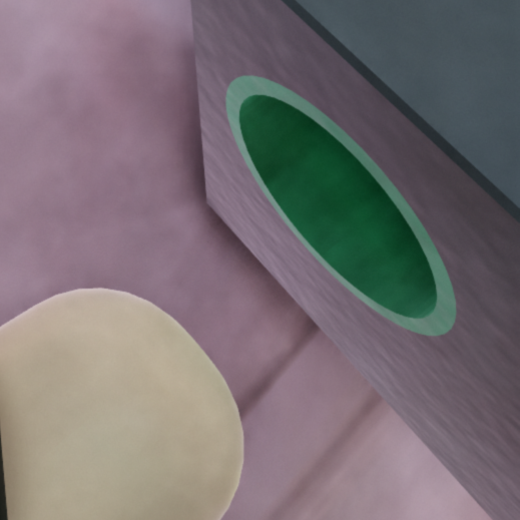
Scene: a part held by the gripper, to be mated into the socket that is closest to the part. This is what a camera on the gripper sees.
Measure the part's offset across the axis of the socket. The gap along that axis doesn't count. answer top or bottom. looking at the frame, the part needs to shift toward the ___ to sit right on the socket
top
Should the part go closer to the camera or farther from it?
Farther
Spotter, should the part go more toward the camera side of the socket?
No
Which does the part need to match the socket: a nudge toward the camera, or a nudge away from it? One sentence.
It needs a nudge away from the camera.
